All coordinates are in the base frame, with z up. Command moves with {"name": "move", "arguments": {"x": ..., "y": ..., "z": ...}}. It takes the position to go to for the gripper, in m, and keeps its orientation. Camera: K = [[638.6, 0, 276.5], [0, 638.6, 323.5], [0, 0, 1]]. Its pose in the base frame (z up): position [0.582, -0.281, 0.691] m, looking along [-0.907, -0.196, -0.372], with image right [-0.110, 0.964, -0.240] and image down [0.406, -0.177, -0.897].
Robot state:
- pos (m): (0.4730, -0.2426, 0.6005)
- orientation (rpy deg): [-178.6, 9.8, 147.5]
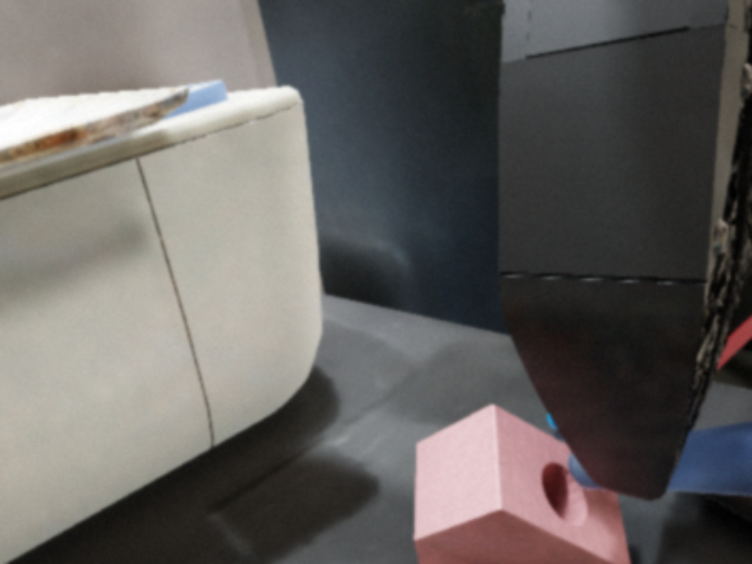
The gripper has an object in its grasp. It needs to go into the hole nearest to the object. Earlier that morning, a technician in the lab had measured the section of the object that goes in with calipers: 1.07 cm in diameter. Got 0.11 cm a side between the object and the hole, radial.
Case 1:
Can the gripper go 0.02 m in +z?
{"name": "move", "arguments": {"x": 0.4730, "y": -0.2426, "z": 0.6205}}
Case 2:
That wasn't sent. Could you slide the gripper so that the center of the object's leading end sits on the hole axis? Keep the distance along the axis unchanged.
{"name": "move", "arguments": {"x": 0.4789, "y": -0.2447, "z": 0.5991}}
